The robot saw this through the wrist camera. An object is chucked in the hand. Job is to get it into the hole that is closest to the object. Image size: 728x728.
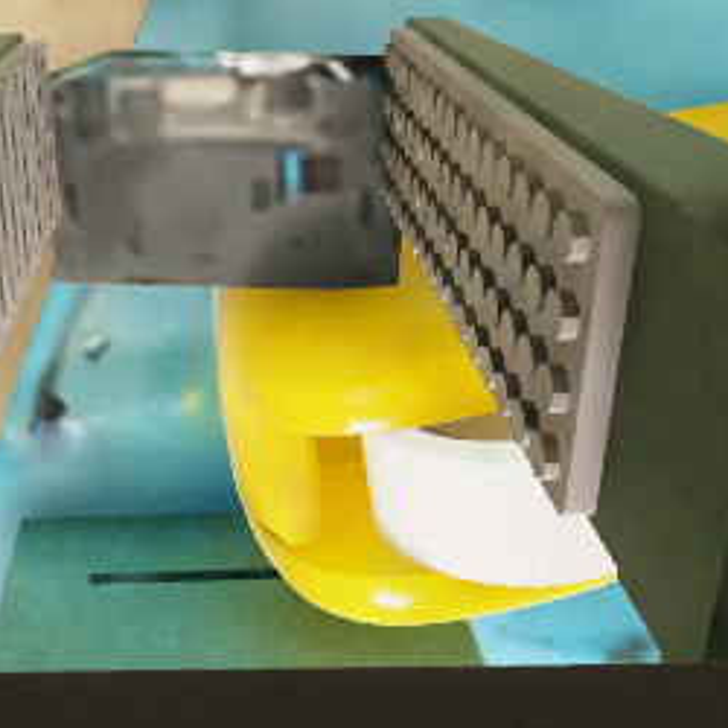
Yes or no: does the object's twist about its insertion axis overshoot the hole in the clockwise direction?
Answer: Yes

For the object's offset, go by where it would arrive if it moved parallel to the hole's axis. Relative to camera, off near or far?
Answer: Near

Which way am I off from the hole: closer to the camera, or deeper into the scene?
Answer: Closer to the camera.

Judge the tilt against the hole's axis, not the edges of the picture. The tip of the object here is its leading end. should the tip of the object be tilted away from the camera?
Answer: no

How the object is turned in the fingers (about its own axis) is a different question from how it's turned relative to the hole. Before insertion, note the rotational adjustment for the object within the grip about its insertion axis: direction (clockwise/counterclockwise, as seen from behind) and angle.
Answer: Counterclockwise, 6°

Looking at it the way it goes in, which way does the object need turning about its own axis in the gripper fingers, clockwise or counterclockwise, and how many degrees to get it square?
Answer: 6° counterclockwise

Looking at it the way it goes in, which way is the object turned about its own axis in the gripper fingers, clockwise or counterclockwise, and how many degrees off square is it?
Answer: 6° clockwise
